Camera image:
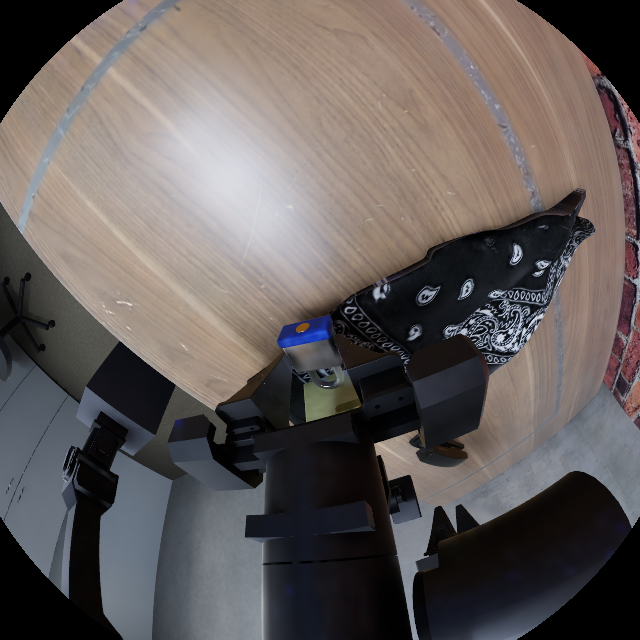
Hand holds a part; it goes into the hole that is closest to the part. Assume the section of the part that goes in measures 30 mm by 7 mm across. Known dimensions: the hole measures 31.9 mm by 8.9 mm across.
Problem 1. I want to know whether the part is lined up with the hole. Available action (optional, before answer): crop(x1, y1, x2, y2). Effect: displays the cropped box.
crop(290, 310, 410, 430)
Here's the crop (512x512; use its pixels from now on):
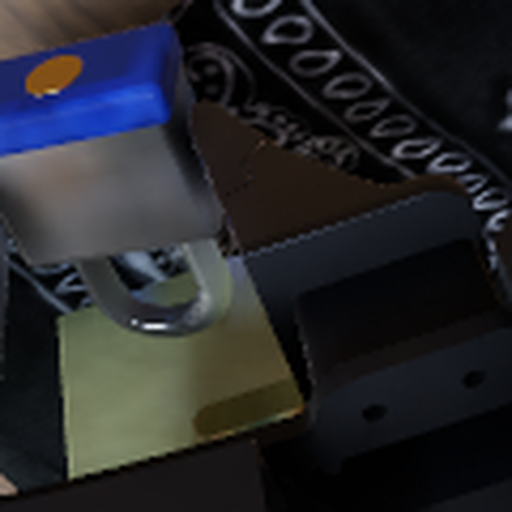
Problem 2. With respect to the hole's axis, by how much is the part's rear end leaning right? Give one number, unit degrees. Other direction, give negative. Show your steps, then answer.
Leading end at [183, 331]
50 mm back along its center line: [96, 160]
If it were straight, that would be at [93, 163]
The difference has a component of 4.2 px right
At about 5.35 px/mm, that's 4.2 / 5.35 = 0.8 mm
Its rear end leans asin(0.8 / 50) = 1° that way, so its leading end points left
Final answer: 1
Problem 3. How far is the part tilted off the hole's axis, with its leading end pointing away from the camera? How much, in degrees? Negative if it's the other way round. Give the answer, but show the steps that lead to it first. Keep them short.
If it were straight, the part would be seen about 45° from end-on
It's seen about 46° from end-on
Its rear end leans 46 - 45 = 1° away from the camera, so its leading end points towards the camera
Final answer: -1
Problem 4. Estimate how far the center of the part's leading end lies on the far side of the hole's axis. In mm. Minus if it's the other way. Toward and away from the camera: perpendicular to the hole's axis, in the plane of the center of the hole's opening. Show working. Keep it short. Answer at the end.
Leading end at [183, 331], hole at [261, 403]
Gap along the axis ≈ 18.5 mm
Pushed straight in, it lands at [210, 382]
Its miss has a component of 41.9 px away from the camera
Scale that way ≈ 3.36 px/mm
Offset = 41.9 / 3.36 = 12.5 mm
Final answer: 12.5
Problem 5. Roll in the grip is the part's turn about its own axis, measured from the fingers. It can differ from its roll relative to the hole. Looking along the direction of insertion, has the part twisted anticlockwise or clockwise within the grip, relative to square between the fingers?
clockwise
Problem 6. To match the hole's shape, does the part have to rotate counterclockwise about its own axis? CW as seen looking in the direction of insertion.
Yes
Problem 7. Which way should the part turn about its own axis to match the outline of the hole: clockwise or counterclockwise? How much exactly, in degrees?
Counterclockwise, 14°
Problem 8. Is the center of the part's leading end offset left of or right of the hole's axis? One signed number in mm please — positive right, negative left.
-7.7
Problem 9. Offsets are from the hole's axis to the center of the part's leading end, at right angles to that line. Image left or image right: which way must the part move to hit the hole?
Image right
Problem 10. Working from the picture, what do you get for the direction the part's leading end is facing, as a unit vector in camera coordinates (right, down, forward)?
[0.35, 0.79, 0.49]
